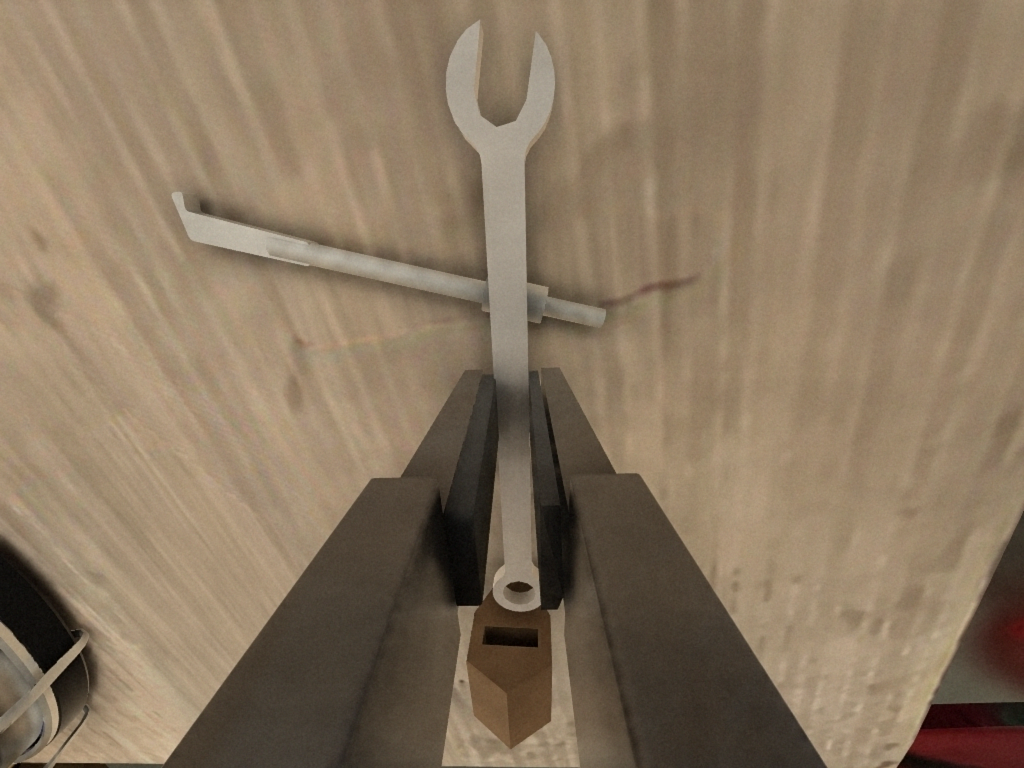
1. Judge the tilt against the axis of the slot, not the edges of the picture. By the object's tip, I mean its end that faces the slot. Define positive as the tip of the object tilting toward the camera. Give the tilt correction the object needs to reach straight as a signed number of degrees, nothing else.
-2
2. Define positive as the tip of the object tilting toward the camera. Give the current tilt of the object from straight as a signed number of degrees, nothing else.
2
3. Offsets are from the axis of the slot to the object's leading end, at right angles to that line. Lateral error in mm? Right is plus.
3 mm
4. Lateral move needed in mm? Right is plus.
-3 mm
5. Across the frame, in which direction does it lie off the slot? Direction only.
right
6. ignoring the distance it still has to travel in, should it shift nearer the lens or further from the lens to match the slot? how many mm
nearer the lens, 2 mm
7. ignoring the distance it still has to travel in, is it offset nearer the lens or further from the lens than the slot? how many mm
further from the lens, 2 mm
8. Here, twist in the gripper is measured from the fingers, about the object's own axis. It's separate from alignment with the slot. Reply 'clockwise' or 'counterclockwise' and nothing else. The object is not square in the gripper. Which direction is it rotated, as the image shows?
clockwise
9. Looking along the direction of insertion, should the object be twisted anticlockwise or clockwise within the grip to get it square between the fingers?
anticlockwise
